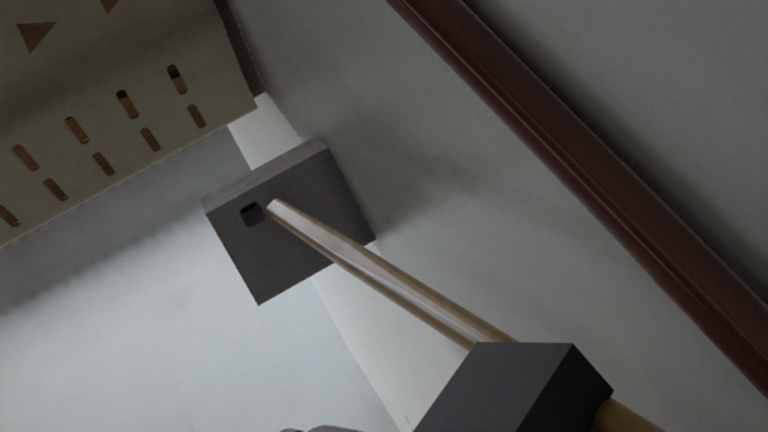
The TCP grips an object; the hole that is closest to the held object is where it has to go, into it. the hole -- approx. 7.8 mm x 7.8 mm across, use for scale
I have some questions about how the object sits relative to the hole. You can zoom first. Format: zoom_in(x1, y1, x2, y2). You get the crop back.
zoom_in(210, 150, 320, 260)
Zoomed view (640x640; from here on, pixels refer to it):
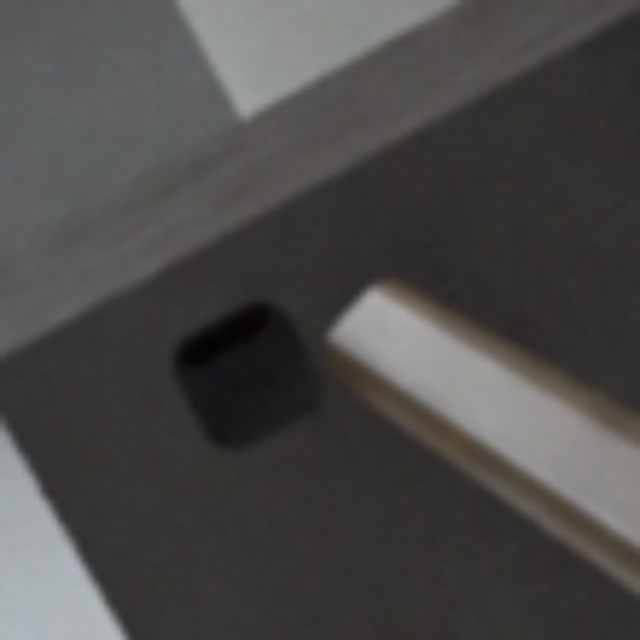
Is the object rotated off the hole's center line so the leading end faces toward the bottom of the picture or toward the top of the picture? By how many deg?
3° down
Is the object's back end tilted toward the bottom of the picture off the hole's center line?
no
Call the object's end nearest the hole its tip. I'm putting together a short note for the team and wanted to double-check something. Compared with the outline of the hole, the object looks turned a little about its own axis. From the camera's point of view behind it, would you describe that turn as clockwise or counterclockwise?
Counterclockwise
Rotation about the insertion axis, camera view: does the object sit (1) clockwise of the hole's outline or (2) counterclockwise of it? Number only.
2
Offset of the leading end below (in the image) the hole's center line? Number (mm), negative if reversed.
-6.0
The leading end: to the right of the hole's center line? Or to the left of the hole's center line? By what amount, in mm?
5.3 mm right
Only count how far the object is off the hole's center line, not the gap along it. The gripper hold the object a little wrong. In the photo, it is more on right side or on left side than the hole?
Right side
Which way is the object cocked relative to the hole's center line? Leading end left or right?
left
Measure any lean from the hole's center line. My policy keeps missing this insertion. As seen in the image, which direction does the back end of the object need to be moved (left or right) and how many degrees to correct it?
Left, 3 degrees
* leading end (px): [388, 344]
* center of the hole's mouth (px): [247, 376]
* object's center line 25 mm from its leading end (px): [476, 400]
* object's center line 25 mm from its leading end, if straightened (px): [452, 426]
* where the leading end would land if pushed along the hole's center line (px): [334, 275]
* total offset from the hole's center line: 8.0 mm
